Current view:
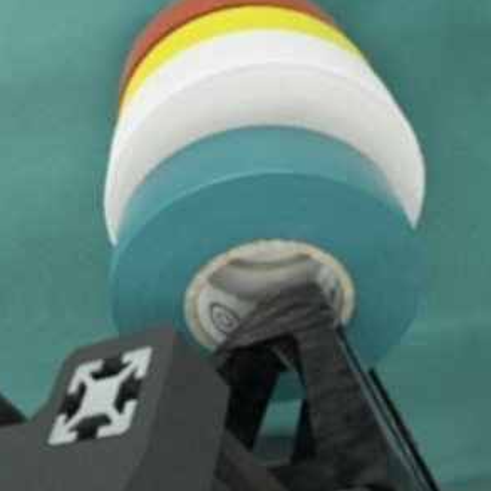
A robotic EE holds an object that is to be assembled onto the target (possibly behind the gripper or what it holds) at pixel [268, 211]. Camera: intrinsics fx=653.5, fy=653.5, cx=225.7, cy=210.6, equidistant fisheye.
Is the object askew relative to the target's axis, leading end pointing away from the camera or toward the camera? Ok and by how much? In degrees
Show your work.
Leading end at [262, 253]
10 mm back along its center line: [266, 280]
If it were straight, that would be at [267, 281]
The difference has a component of 0.5 px toward the camera
At about 3.2 px/mm, that's 0.5 / 3.2 = 0.2 mm
Its tail end leans asin(0.2 / 10) = 1° that way, so its leading end points away from the camera
So: 1° away
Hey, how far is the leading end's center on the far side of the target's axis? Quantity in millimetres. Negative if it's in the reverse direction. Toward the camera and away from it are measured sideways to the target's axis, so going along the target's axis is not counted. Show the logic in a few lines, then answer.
Leading end at [262, 253], target at [268, 211]
Gap along the axis ≈ 3.3 mm
Pushed straight on, it lands at [261, 244]
Its miss has a component of 31.1 px away from the camera
Scale that way ≈ 3.27 px/mm
Offset = 31.1 / 3.27 = 9.5 mm
So: 9.5
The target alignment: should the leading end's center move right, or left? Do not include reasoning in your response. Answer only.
right
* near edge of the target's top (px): [240, 61]
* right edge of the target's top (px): [426, 181]
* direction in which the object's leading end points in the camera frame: [-0.04, -0.58, 0.81]
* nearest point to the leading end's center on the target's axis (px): [270, 219]
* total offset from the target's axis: 10.1 mm
